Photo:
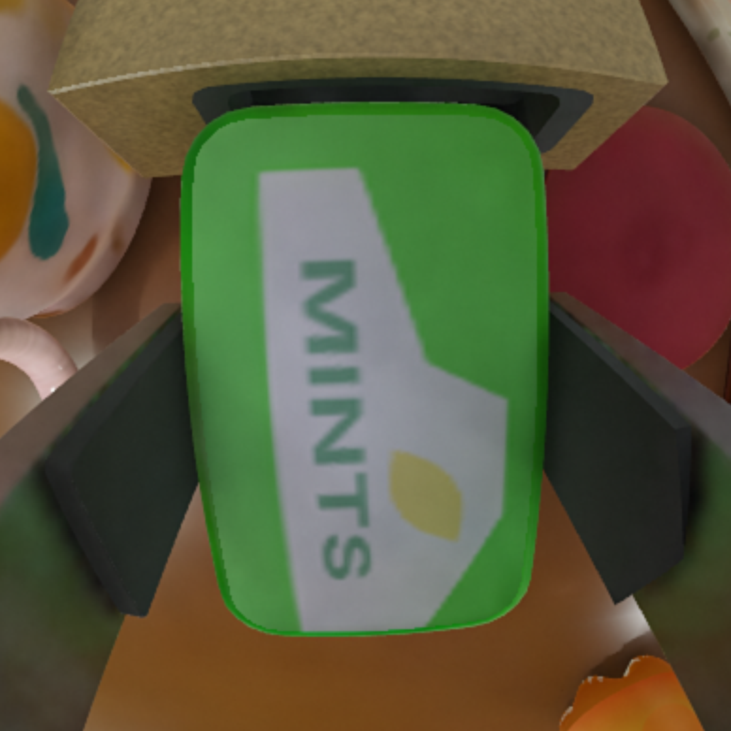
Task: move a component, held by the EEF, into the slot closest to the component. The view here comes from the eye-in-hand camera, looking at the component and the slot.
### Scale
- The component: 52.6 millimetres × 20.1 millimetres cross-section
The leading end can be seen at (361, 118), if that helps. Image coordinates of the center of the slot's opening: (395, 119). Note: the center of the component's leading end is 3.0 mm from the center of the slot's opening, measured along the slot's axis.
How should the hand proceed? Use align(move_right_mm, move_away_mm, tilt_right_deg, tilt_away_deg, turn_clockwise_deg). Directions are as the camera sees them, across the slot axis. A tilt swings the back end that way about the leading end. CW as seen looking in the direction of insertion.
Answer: align(5.5, 6.4, 0, -10, 0)
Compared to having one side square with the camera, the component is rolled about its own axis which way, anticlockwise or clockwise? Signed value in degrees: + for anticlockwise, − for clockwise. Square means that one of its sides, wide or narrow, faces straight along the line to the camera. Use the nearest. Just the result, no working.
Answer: -1.2
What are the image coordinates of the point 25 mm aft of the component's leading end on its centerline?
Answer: (365, 277)
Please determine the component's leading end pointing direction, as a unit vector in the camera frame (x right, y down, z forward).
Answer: [-0.02, -1.00, -0.02]
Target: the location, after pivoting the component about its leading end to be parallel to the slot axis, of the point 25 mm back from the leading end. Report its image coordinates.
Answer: (365, 275)
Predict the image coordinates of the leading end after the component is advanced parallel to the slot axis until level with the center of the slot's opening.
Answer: (361, 101)
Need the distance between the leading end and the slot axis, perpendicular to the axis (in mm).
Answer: 8.4
